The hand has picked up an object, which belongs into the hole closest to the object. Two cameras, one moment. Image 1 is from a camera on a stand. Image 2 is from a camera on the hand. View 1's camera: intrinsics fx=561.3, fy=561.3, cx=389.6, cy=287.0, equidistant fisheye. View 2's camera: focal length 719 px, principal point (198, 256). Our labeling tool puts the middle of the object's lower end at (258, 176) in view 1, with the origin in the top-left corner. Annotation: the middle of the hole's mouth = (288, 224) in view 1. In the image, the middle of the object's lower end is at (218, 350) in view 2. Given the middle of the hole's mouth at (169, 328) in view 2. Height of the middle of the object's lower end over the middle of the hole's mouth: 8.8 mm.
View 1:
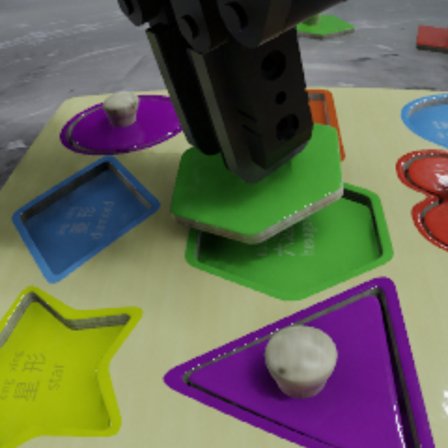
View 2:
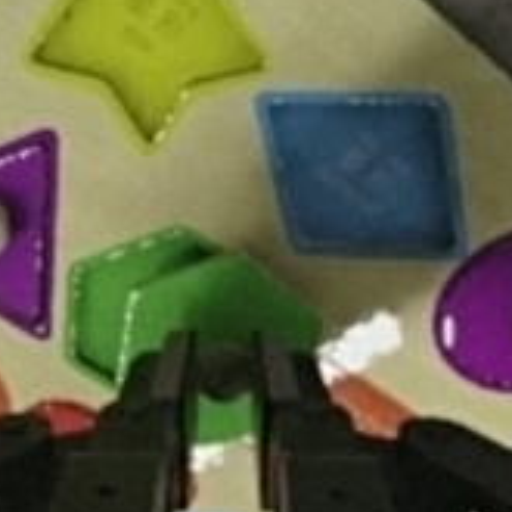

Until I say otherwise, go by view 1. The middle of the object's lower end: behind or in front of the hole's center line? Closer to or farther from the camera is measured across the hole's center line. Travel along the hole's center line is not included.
behind
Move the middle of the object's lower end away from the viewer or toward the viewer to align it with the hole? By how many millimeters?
toward, 9.8 mm
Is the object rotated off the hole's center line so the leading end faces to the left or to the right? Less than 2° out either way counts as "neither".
right
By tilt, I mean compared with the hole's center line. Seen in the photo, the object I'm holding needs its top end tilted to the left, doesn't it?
No
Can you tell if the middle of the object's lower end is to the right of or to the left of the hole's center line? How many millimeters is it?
left, 7.6 mm
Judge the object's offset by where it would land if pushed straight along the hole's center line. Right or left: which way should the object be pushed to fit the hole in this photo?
It should be pushed to the right.
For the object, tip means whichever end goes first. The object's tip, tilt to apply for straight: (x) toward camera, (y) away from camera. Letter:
x
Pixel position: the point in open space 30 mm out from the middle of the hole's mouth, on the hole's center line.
(289, 119)
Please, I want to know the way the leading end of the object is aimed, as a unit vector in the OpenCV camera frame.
[0.05, 0.62, 0.78]
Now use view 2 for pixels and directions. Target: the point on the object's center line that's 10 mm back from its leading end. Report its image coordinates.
(218, 369)
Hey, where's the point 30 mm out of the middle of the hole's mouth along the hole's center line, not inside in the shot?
(158, 411)
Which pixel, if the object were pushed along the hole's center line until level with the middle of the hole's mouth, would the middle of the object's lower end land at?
(219, 328)
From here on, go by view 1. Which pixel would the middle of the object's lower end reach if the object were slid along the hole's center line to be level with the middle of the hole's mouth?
(259, 204)
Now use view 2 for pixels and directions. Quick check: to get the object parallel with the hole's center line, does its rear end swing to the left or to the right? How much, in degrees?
right, 1°
